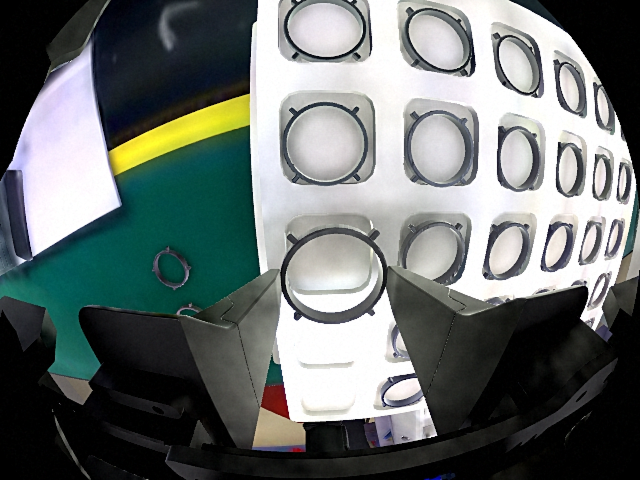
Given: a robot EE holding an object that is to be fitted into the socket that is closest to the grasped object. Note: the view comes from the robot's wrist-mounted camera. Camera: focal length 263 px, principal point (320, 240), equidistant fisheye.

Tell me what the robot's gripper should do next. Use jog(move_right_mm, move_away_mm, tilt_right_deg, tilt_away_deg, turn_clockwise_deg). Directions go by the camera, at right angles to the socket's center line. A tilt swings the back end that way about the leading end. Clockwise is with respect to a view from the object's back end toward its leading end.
jog(-0.1, 7.7, 0, 1, 0)
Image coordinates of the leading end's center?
(333, 273)
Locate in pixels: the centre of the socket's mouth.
(329, 256)
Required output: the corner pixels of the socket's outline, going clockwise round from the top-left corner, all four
(282, 214), (375, 212), (370, 292), (288, 296)
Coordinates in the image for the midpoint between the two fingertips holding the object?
(331, 279)
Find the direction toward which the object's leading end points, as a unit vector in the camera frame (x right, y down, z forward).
[-0.05, -0.31, 0.95]
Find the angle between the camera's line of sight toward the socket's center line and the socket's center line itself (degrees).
23
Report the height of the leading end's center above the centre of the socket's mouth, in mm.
39
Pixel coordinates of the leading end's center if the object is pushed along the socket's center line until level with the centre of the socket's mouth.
(327, 244)
